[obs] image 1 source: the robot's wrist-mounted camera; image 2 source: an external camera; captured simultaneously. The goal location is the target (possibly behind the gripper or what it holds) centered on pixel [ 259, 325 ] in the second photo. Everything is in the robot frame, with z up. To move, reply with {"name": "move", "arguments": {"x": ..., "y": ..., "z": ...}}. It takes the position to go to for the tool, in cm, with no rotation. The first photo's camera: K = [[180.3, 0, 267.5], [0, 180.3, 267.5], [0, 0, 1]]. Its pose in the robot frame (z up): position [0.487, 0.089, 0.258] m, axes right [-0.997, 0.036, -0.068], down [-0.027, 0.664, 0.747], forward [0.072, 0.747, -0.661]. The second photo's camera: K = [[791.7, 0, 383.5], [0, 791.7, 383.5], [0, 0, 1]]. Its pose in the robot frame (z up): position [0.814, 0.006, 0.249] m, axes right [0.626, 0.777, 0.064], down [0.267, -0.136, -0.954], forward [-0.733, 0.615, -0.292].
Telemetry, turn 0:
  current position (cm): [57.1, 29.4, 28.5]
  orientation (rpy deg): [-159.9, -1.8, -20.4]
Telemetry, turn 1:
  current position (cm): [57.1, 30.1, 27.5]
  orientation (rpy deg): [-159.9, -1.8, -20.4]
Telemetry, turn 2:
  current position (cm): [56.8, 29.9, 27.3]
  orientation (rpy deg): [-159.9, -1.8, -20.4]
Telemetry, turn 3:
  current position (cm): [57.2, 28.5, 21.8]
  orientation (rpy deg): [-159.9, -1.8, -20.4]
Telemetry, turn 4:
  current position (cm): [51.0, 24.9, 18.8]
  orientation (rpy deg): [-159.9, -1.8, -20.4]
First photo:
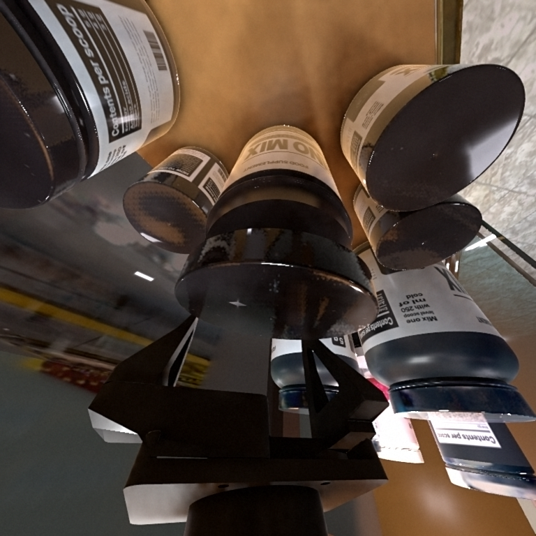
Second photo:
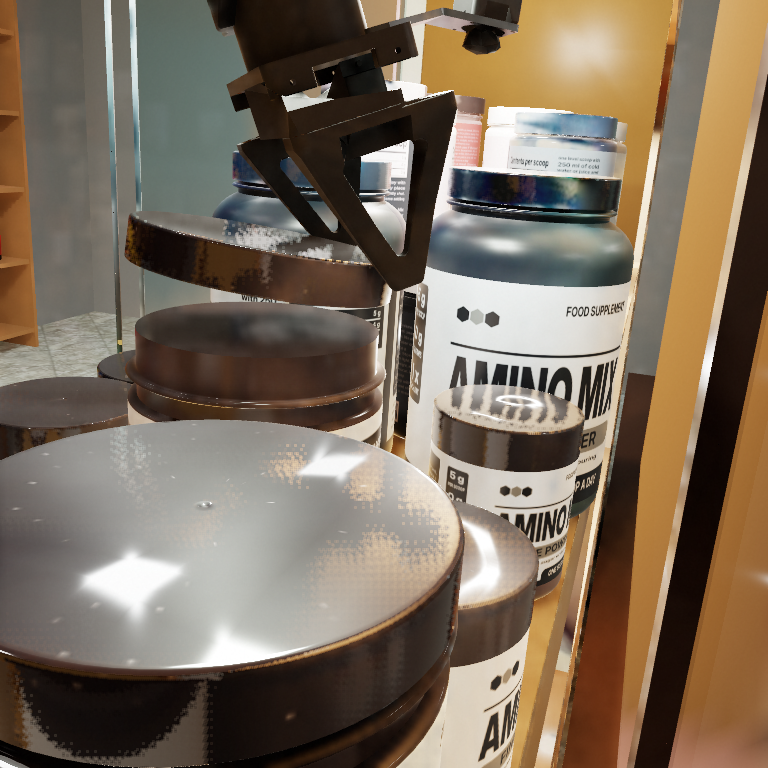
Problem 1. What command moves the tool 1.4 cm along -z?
{"name": "move", "arguments": {"x": 51.0, "y": 24.9, "z": 17.4}}
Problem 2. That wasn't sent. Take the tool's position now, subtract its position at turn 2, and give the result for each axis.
[-5.8, -5.0, -8.5]
